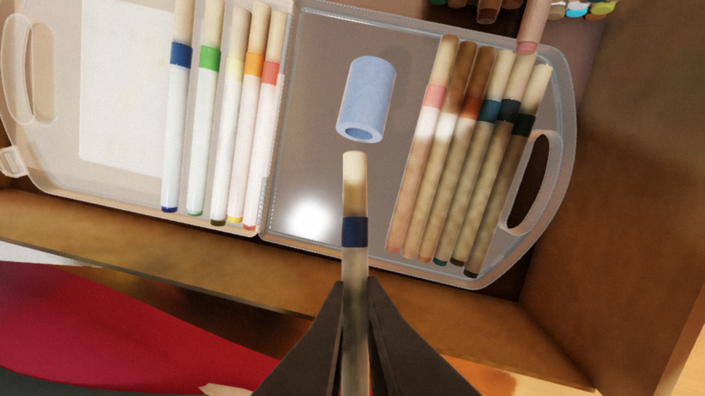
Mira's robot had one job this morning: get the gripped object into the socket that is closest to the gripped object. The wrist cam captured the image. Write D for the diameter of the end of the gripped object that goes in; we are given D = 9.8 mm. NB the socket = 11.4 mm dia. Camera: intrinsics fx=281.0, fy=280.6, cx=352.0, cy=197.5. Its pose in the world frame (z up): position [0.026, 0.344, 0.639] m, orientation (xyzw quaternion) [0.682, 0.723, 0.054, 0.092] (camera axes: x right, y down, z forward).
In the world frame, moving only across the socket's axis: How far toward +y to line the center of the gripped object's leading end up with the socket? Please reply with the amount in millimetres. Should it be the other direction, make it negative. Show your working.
Move to the right ≈ -0.2 mm, along [0.17, 0.98, -0.04]
Move further from the camera ≈ -2.7 mm, along [0.32, -0.10, -0.94]
y: -0.2 × 0.98 + -2.7 × -0.1 = 0.1 mm
Answer: +0.1

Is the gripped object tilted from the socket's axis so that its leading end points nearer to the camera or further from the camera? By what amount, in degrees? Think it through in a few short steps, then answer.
If it were straight, the gripped object would be seen about 74° from end-on
It's seen about 75° from end-on
Its tail end leans 75 - 74 = 1° further from the camera, so its leading end points nearer to the camera
Answer: Nearer, 1°

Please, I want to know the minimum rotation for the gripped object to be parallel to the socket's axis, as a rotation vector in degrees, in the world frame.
[4, -2, -12]

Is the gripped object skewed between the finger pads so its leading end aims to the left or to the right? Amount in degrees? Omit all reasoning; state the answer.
0°

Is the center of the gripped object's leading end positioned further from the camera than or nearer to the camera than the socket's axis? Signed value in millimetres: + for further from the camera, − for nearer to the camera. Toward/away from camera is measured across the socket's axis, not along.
+2.7

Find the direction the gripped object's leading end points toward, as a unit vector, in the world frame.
[-0.95, -0.07, -0.30]

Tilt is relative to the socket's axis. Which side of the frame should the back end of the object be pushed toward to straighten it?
Left

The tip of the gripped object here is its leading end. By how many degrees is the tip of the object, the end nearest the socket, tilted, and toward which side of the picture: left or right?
13° to the left

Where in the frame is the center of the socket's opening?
(358, 134)

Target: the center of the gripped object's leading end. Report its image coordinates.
(354, 153)

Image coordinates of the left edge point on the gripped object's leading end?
(342, 152)

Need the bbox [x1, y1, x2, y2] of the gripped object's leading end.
[343, 149, 366, 156]

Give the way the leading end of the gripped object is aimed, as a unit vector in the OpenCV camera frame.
[0.00, -1.00, 0.10]

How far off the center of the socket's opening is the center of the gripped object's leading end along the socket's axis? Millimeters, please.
7.3 mm

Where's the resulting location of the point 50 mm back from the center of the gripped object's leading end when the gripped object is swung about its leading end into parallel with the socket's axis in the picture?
(326, 274)

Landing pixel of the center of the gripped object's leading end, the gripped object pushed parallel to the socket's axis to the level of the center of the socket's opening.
(358, 136)
